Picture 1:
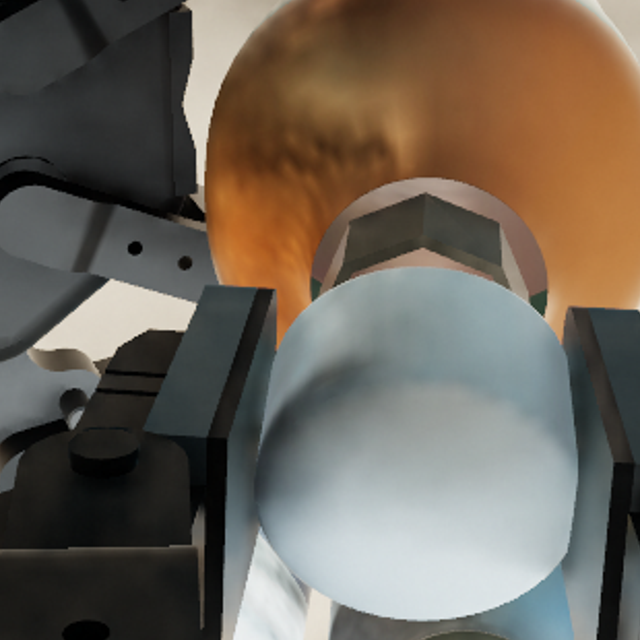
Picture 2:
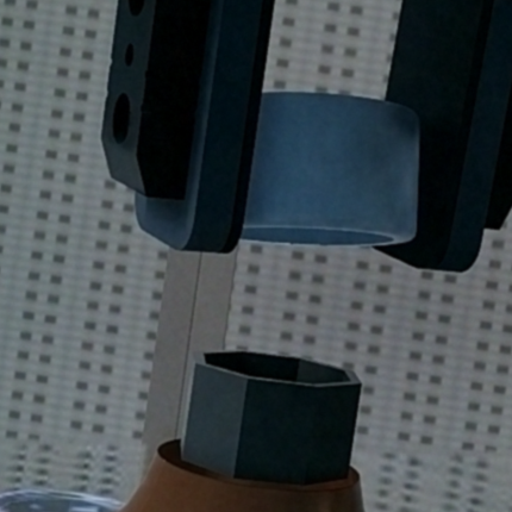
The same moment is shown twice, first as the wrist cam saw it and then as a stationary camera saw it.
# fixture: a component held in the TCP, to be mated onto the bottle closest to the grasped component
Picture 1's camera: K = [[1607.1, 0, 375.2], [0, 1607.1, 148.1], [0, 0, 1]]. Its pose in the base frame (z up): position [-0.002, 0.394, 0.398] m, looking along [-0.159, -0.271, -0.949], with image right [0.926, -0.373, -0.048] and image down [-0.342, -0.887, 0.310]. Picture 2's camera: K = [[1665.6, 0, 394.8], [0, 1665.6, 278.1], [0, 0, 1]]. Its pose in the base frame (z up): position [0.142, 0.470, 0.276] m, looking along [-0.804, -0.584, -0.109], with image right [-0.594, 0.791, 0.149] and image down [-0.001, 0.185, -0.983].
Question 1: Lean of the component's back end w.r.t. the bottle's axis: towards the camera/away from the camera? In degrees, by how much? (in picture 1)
away, 12°
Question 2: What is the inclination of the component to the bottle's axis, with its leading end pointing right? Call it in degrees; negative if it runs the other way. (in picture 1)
-1
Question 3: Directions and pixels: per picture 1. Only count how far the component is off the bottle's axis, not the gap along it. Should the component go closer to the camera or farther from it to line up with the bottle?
Farther
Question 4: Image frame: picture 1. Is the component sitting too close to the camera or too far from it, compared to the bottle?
Too close
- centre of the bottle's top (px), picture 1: [421, 338]
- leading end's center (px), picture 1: [421, 386]
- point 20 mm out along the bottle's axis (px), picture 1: [417, 424]
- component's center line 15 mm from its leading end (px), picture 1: [418, 491]
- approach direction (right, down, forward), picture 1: [0.05, -0.31, 0.95]
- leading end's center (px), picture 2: [305, 236]
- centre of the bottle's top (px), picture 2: [276, 366]
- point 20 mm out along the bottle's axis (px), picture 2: [297, 222]
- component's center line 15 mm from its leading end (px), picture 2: [310, 125]
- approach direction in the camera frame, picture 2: [-0.15, 0.98, 0.11]
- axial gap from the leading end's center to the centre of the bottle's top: 0.0186 m
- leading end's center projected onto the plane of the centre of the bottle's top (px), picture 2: [286, 372]
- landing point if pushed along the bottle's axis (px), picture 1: [424, 309]
